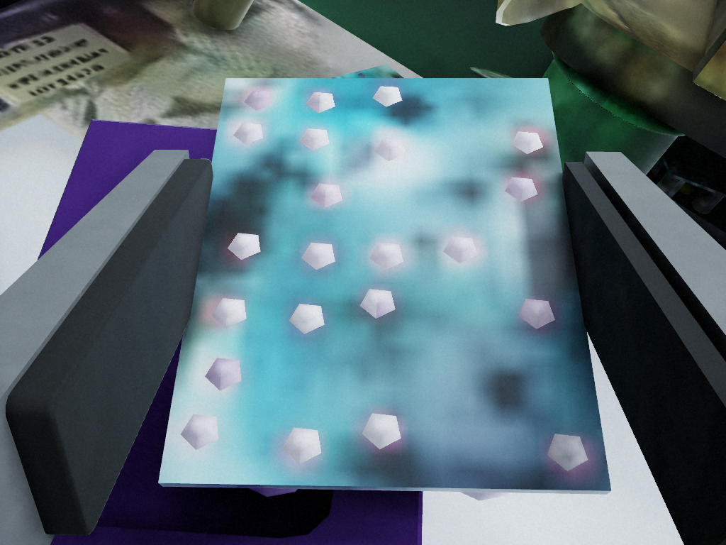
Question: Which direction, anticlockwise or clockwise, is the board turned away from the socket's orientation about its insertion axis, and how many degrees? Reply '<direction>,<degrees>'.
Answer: anticlockwise,2
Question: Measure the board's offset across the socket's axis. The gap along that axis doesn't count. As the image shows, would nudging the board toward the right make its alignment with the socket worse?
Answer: Yes
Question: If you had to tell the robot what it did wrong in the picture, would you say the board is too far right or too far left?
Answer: I'd say it's too far right.
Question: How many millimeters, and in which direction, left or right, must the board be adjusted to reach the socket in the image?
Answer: 22.7 mm, left
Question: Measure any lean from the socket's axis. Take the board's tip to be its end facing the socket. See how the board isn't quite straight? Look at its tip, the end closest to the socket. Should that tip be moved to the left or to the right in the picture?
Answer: Left
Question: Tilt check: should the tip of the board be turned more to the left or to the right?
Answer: left
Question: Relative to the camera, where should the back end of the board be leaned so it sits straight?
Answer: Away from the camera
